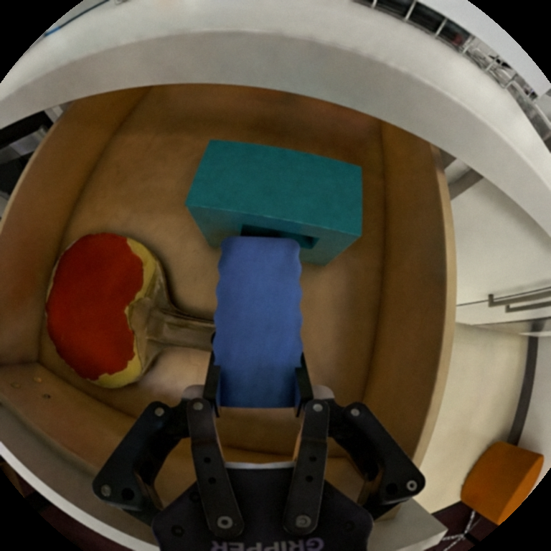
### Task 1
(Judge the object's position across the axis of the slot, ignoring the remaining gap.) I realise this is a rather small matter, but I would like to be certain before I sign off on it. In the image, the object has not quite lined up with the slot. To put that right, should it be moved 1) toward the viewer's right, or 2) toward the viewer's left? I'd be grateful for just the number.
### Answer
1
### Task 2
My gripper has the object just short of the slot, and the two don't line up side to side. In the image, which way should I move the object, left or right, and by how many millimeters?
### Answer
Right, 11.3 mm
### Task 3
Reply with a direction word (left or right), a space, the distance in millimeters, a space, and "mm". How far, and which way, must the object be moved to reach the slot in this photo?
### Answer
right 11.3 mm
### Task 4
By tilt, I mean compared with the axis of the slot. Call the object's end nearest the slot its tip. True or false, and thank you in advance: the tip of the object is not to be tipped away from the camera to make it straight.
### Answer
True
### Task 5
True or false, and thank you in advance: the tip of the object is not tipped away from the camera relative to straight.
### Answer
False
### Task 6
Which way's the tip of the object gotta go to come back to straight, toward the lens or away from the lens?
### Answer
Toward
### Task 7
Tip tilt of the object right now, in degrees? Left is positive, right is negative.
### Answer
+8°
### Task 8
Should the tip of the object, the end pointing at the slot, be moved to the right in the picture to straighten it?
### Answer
Yes
